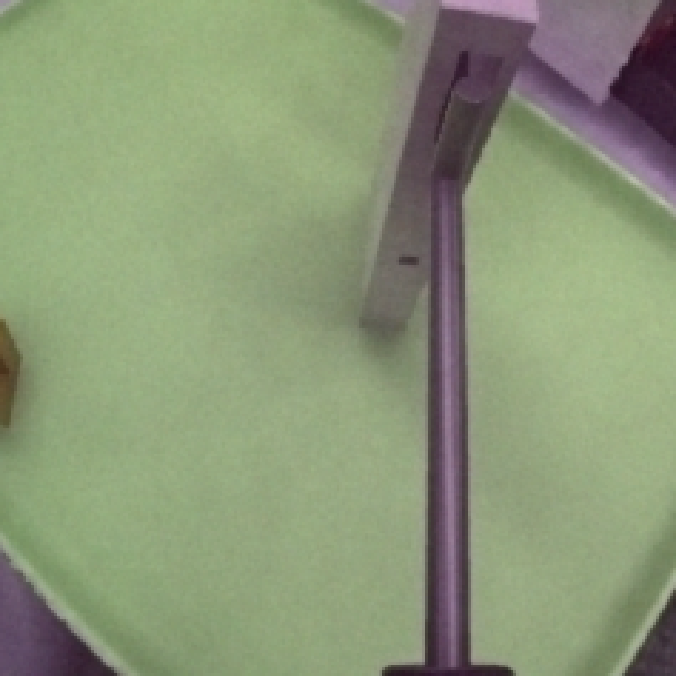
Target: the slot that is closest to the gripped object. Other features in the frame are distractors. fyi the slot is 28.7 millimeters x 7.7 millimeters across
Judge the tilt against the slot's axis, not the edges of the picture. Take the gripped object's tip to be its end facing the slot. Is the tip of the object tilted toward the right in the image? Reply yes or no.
no
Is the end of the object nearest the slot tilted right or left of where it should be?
left
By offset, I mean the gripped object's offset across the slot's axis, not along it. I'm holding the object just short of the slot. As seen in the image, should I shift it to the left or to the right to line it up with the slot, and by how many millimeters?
To the right, 1.5 mm
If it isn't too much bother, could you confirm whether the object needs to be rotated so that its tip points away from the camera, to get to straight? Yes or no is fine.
No
